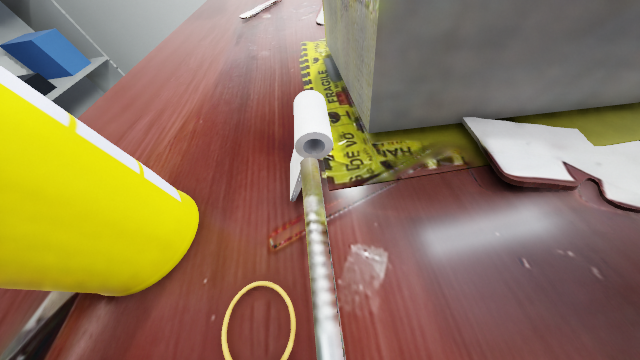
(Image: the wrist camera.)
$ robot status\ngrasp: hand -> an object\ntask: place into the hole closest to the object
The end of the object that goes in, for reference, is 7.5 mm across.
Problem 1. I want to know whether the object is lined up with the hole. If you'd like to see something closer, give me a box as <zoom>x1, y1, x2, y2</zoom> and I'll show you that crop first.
<zoom>240, 110, 360, 230</zoom>
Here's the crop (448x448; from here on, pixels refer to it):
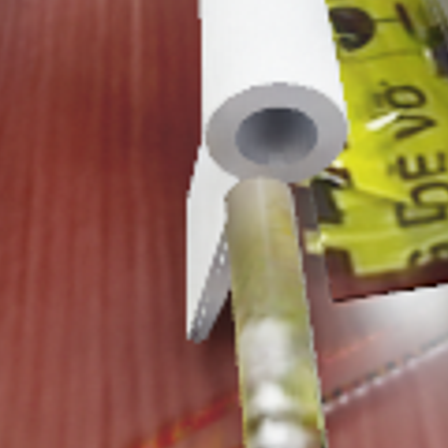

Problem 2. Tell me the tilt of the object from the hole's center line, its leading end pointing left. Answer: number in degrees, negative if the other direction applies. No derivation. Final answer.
1.9

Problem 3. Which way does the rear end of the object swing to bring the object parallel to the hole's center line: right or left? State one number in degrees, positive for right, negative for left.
-1.9

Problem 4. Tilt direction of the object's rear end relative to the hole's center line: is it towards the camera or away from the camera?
away

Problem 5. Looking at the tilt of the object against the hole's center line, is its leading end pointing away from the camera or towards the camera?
towards

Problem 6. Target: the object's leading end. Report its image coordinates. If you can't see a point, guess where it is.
(258, 197)

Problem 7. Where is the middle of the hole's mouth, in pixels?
(276, 138)

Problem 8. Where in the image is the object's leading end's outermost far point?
(260, 215)

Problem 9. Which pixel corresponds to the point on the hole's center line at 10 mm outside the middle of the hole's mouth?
(283, 204)

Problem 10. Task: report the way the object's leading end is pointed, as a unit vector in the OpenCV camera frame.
[-0.13, -0.87, 0.47]

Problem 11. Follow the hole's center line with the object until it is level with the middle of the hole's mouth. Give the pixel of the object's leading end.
(253, 137)

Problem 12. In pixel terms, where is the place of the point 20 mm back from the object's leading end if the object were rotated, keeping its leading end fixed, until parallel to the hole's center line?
(270, 363)
